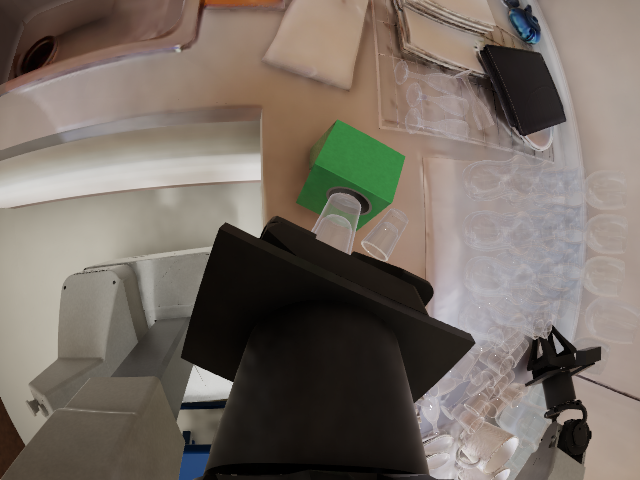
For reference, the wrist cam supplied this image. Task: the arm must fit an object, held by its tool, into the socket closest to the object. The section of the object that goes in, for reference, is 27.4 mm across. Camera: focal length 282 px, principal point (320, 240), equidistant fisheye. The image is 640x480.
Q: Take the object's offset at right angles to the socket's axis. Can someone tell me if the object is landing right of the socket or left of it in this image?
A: It's landing left of it.
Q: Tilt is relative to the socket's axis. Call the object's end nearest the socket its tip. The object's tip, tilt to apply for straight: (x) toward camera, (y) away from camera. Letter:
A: x
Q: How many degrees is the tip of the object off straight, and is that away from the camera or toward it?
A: 4°, away from the camera
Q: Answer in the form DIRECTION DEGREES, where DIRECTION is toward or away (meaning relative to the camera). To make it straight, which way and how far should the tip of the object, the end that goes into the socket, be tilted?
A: toward 4
